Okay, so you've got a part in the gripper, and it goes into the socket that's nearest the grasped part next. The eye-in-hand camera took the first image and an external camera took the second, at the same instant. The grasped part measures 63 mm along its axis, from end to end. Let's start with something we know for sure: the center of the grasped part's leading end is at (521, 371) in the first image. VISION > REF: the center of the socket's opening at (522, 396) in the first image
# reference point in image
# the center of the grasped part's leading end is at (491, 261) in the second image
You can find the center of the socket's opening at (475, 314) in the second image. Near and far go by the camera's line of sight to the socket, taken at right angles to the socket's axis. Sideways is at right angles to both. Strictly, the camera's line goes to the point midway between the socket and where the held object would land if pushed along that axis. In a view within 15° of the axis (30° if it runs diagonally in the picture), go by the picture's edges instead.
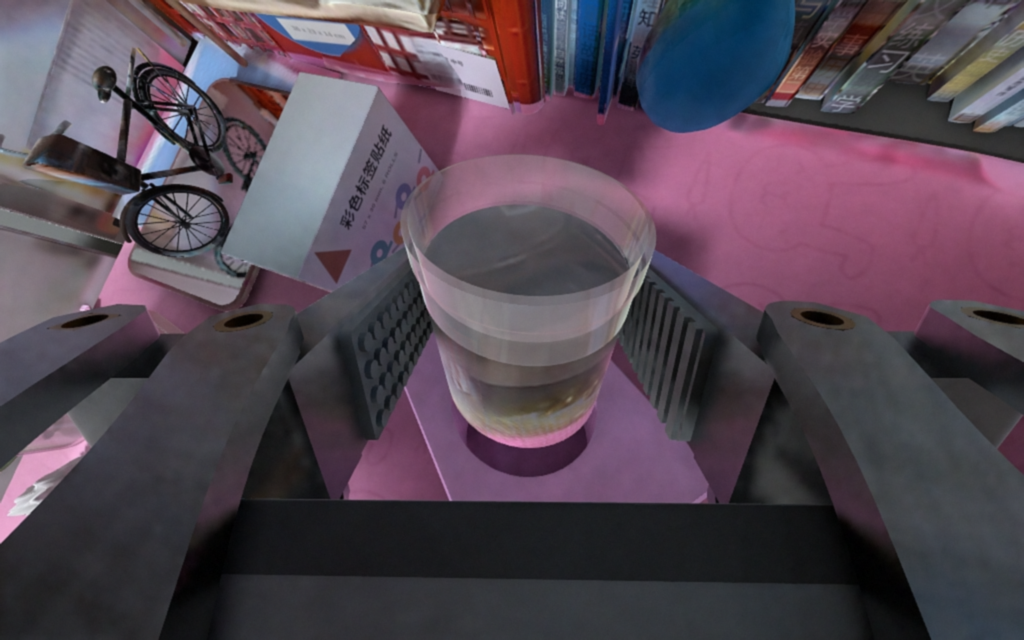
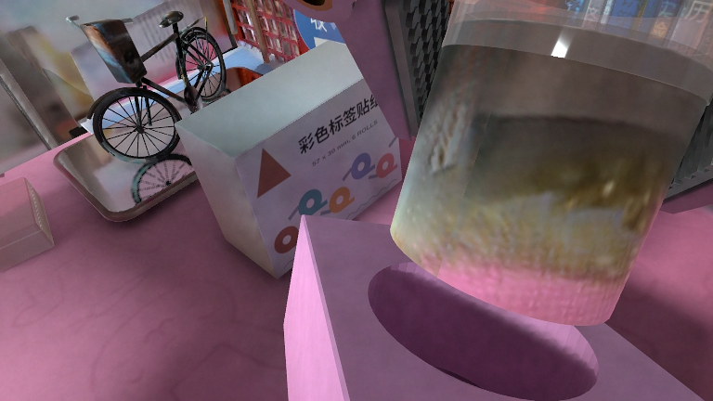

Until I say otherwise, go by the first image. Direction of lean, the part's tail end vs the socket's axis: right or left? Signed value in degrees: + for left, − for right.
-3

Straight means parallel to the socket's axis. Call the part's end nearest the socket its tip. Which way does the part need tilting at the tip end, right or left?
Right

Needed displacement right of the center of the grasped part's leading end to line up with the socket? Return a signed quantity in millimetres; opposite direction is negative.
-0.5

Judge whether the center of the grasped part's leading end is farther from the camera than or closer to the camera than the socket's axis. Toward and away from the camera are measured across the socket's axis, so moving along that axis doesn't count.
farther

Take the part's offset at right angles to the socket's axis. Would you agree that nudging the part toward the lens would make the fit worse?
No

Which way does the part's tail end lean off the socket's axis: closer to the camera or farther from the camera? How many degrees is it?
farther, 1°

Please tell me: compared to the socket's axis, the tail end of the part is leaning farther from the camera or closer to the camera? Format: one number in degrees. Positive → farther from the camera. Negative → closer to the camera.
1
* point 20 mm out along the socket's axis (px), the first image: (519, 367)
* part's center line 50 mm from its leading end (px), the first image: (523, 257)
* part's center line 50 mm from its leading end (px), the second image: (568, 47)
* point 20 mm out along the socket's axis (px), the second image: (498, 237)
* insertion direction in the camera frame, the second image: [-0.19, 0.95, 0.26]
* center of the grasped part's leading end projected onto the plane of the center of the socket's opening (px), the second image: (477, 309)
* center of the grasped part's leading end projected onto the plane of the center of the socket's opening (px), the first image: (523, 390)

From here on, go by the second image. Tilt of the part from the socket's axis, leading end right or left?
left

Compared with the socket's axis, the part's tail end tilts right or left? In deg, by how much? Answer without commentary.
right, 3°

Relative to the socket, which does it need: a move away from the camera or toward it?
toward

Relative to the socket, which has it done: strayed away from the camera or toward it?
away
